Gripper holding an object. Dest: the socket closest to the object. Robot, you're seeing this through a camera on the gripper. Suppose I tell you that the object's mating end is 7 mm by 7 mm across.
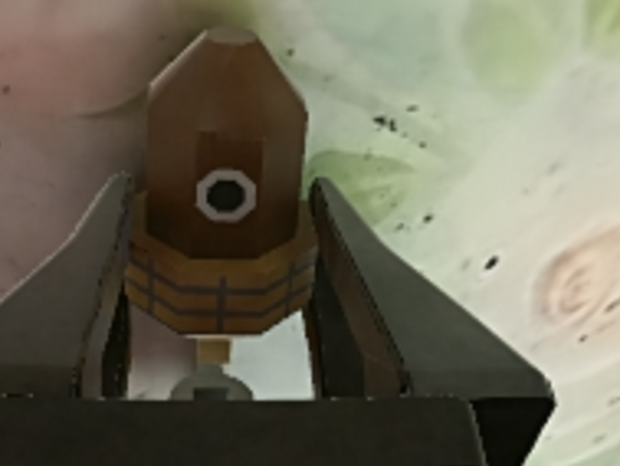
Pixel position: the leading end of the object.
[213, 353]
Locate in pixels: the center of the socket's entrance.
[211, 401]
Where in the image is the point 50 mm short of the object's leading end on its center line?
[224, 139]
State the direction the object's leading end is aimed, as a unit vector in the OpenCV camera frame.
[-0.07, 0.87, 0.49]
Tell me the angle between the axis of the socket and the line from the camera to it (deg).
46°
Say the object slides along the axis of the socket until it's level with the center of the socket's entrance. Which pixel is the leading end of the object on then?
[212, 383]
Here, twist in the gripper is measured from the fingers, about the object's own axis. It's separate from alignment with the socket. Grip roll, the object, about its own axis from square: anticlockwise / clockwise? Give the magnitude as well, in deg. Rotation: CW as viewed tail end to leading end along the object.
Can't tell exactly from this view: somewhere between 29° clockwise and 4° anticlockwise. A closer look or another angle would help.
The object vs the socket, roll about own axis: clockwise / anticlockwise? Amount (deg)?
Hard to tell from this view: somewhere between 20° clockwise and 14° anticlockwise. I'd look again from closer, or from another side.
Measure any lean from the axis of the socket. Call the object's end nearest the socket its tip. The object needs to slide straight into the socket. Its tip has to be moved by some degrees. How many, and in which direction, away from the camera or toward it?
2 degrees, away from the camera.
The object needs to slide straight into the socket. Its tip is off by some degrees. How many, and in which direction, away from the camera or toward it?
2 degrees, toward the camera.
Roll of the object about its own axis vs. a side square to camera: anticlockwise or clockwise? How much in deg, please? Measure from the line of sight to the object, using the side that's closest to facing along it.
Hard to tell from this view: somewhere between 3° clockwise and 31° anticlockwise. A closer look or another angle would help.
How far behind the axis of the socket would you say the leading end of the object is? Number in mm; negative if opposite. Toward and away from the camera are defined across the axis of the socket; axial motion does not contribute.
5.5
